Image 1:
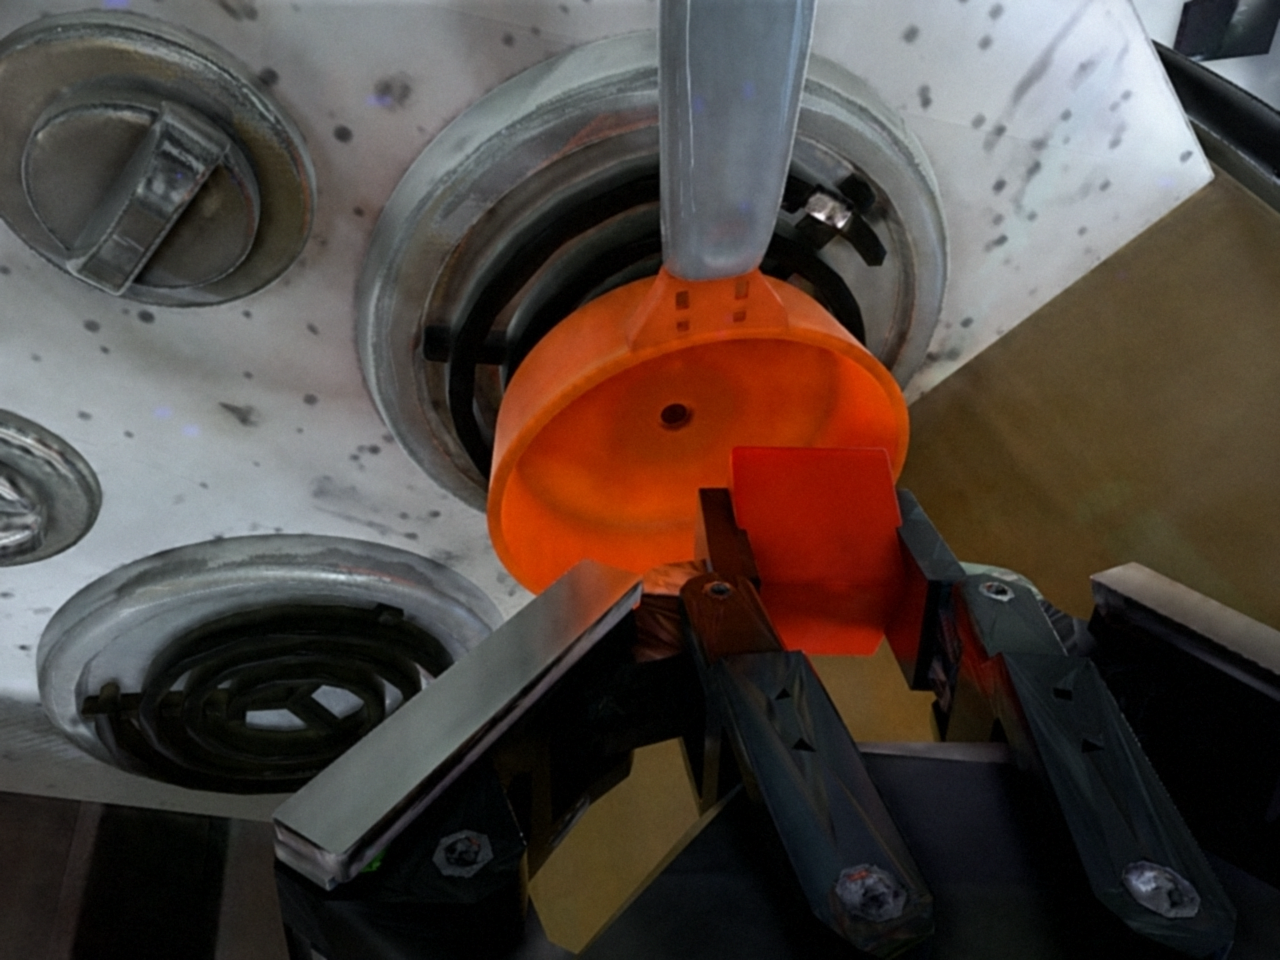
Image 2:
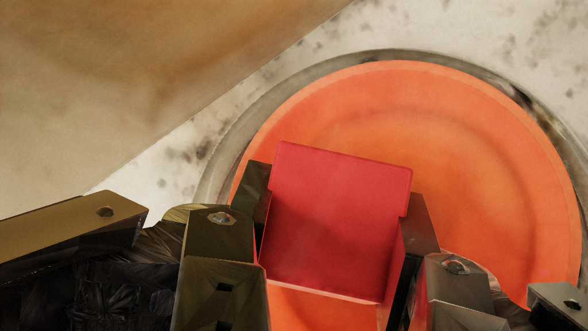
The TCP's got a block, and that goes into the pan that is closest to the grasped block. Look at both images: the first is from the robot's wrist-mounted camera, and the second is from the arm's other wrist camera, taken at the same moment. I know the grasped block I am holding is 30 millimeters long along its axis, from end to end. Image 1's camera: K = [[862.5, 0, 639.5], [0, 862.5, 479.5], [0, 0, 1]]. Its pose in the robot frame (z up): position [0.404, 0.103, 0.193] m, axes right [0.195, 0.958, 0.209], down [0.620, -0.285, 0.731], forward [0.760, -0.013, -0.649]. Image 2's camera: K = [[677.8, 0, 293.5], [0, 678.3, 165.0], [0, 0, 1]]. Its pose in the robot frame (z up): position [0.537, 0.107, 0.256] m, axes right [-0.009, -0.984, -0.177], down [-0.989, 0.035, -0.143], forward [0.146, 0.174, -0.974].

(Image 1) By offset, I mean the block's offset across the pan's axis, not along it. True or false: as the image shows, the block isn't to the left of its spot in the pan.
True

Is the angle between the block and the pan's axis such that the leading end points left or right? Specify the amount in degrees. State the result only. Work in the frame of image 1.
right, 14°

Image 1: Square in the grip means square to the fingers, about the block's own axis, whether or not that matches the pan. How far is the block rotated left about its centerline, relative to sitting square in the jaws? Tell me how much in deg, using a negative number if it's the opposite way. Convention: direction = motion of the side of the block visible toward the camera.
0

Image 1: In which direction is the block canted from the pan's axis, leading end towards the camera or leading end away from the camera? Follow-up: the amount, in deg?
towards, 1°
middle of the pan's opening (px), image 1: (704, 496)
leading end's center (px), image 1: (796, 489)
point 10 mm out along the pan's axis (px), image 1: (717, 533)
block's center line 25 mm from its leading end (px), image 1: (810, 599)
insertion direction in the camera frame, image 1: [-0.21, -0.73, 0.65]
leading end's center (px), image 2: (320, 234)
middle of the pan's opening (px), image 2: (394, 230)
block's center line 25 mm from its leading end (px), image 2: (331, 222)
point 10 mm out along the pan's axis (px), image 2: (392, 228)
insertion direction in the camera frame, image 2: [0.18, 0.14, 0.97]
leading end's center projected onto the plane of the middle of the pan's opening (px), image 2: (323, 235)
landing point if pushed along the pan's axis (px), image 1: (787, 468)
